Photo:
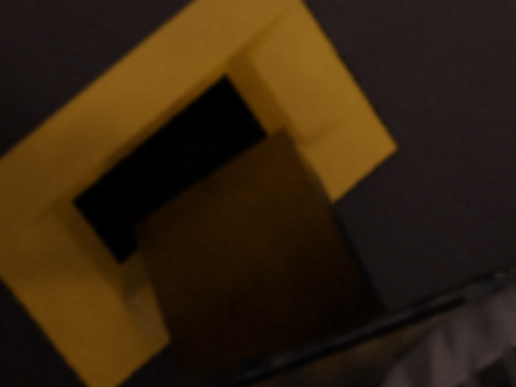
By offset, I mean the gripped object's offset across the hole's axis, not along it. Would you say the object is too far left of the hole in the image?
No
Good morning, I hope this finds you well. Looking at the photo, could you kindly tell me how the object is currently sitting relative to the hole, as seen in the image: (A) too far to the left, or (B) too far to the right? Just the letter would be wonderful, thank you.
B
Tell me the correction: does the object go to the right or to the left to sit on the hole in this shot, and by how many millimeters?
To the left, 1.5 millimeters
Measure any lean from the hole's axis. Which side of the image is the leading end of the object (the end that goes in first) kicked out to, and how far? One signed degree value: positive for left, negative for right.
-14°
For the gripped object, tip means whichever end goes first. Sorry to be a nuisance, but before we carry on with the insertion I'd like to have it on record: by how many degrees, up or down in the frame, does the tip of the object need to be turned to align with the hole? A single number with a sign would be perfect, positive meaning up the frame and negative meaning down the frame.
-7°
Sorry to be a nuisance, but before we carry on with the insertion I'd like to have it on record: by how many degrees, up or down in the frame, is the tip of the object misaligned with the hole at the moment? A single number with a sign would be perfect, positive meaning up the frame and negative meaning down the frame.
+7°
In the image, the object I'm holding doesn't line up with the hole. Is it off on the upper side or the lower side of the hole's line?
lower
